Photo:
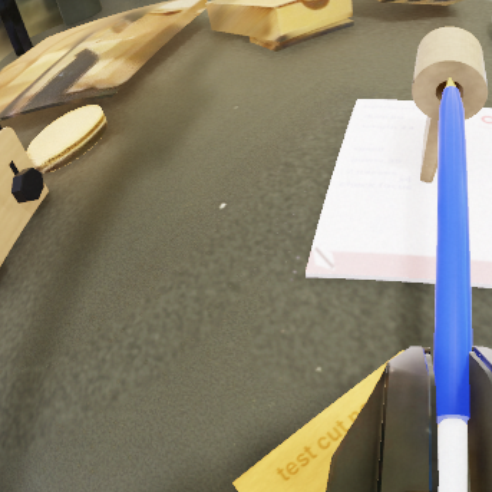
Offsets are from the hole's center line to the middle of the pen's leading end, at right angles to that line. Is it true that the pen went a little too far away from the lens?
No
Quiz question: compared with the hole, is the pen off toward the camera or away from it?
Toward it
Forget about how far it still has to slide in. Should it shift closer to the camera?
No
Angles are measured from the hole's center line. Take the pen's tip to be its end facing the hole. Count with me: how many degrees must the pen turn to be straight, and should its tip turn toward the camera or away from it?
6 degrees, away from the camera.
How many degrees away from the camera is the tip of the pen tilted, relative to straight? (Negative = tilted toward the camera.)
-6°
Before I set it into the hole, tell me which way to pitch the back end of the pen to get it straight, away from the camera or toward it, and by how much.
Toward the camera by 6°
